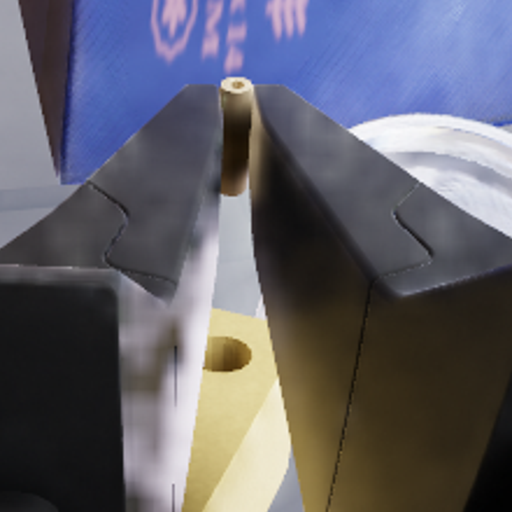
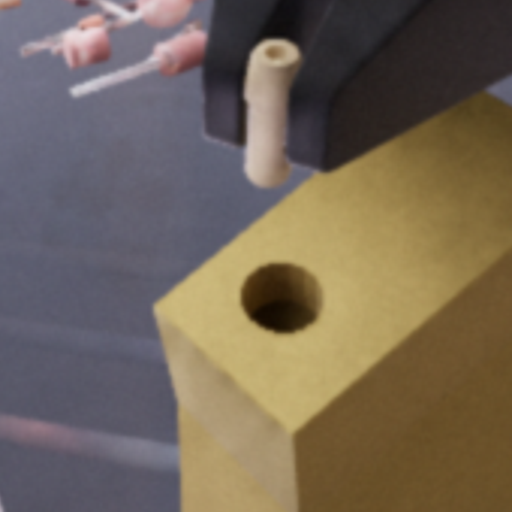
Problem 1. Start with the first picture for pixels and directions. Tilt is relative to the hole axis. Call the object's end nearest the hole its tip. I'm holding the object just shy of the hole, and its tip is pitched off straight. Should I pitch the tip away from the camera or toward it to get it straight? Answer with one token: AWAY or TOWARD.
TOWARD

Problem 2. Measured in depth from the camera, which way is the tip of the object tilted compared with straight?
Away from the camera

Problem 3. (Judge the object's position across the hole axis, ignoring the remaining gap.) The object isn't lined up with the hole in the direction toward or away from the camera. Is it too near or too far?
Too far

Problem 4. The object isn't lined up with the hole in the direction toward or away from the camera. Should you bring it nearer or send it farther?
Nearer

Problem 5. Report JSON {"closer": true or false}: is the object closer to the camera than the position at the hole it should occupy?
{"closer": false}
